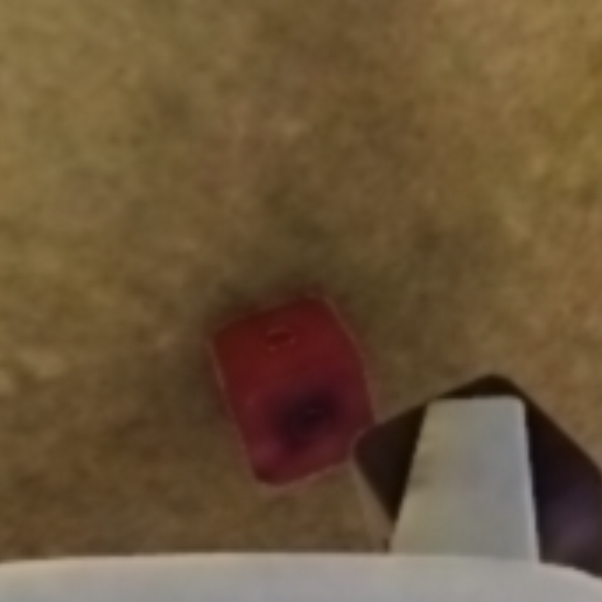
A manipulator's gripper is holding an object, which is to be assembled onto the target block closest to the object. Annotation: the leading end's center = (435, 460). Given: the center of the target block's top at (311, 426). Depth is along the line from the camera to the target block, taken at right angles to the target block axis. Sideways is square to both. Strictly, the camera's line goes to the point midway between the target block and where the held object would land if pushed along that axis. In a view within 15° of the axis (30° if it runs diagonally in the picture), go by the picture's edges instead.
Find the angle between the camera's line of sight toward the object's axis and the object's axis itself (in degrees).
48°

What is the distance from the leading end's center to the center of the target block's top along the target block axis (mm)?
31.2 mm

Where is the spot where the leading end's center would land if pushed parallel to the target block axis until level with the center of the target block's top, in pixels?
(382, 378)

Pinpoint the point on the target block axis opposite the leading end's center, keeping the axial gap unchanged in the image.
(353, 517)

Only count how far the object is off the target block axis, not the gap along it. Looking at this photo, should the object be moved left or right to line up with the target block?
It should be moved left.

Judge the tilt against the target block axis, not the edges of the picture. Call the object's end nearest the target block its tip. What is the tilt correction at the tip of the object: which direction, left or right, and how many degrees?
Right, 3°

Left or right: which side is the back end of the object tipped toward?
Right

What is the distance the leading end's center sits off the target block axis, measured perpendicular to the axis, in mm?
20.3 mm
